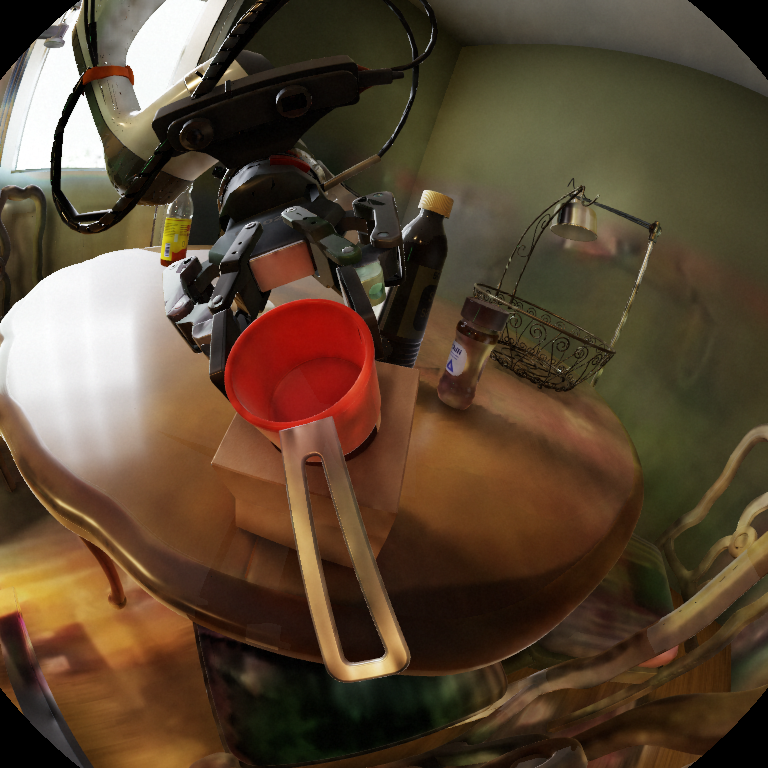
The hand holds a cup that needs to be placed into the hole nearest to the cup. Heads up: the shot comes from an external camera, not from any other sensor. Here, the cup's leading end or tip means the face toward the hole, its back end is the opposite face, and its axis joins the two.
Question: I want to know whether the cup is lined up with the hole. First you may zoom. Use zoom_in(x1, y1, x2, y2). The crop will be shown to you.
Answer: zoom_in(220, 280, 470, 530)
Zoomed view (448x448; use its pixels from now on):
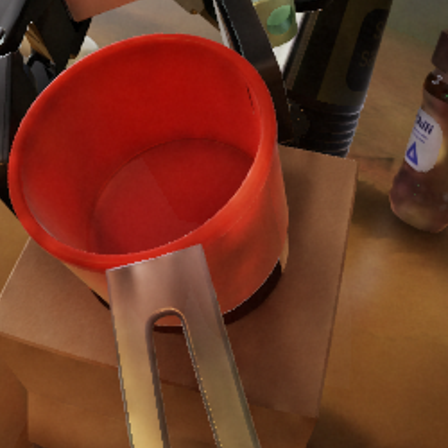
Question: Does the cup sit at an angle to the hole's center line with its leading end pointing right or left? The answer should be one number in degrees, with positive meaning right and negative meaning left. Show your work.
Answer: Leading end at (181, 224)
30 mm back along its center line: (141, 151)
If it were straight, that would be at (175, 129)
The difference has a component of 34.1 px left
At about 5.26 px/mm, that's 34.1 / 5.26 = 6.5 mm
Its back end leans asin(6.5 / 30) = 13° that way, so its leading end points right
Answer: 13
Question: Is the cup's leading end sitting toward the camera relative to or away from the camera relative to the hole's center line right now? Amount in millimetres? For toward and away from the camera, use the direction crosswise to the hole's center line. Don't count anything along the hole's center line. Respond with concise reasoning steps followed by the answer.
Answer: Leading end at (181, 224), hole at (182, 238)
Gap along the axis ≈ 7.8 mm
Pushed straight in, it lands at (183, 243)
Its miss has a component of 4.9 px toward the camera
Scale that way ≈ 3.42 px/mm
Offset = 4.9 / 3.42 = 1.4 mm
Answer: 1.4 mm toward
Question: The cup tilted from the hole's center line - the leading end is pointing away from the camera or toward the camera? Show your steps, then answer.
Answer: Leading end at (181, 224)
30 mm back along its center line: (141, 151)
If it were straight, that would be at (175, 129)
The difference has a component of 15.5 px toward the camera
At about 3.76 px/mm, that's 15.5 / 3.76 = 4.1 mm
Its back end leans asin(4.1 / 30) = 8° that way, so its leading end points away from the camera
Answer: Away
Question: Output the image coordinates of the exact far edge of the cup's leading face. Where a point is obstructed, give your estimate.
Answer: (172, 138)
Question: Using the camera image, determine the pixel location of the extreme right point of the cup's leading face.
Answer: (287, 204)
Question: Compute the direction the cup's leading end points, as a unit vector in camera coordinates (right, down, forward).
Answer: [0.09, 0.50, 0.86]
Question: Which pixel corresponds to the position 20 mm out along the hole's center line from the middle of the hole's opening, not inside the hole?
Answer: (178, 184)
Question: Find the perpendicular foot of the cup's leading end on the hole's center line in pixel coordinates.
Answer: (181, 219)
